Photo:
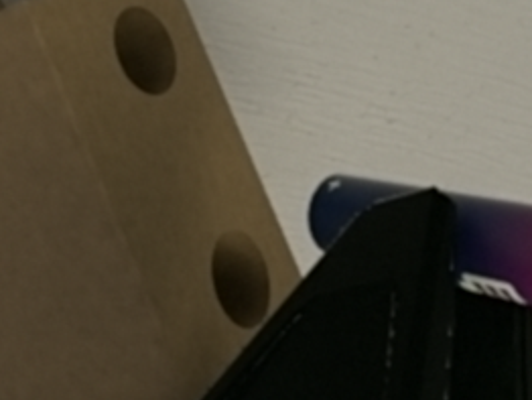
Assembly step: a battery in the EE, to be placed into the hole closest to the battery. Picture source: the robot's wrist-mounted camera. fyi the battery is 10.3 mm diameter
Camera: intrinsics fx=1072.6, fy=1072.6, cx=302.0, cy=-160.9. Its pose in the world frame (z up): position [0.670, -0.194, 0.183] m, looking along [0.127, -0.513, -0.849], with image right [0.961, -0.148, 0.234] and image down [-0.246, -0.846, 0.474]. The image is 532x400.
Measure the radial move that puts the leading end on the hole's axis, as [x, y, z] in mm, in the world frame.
[3.5, -7.0, 0.7]

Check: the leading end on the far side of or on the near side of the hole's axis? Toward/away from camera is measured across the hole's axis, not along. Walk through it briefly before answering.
Leading end at (327, 211), hole at (241, 278)
Gap along the axis ≈ 20.8 mm
Pushed straight in, it lands at (208, 250)
Its miss has a component of 25.9 px to the near side
Scale that way ≈ 4.25 px/mm
Offset = 25.9 / 4.25 = 6.1 mm
=> Near side

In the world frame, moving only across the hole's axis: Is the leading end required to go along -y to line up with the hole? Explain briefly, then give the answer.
Move toward the bottom of the picture ≈ 5.0 mm, along [0.00, -0.63, 0.78]
Move to the far side ≈ 6.1 mm, along [0.57, -0.64, -0.52]
y: 5.0 × -0.63 + 6.1 × -0.64 = -7.1 mm
=> Yes

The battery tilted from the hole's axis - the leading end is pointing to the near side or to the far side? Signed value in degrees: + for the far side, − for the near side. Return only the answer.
20

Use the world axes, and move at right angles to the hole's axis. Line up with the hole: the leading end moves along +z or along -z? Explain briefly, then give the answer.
Move toward the bottom of the picture ≈ 5.0 mm, along [0.00, -0.63, 0.78]
Move to the far side ≈ 6.1 mm, along [0.57, -0.64, -0.52]
z: 5.0 × 0.78 + 6.1 × -0.52 = 0.7 mm
=> +z
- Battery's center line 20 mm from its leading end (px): (438, 234)
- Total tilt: 27°
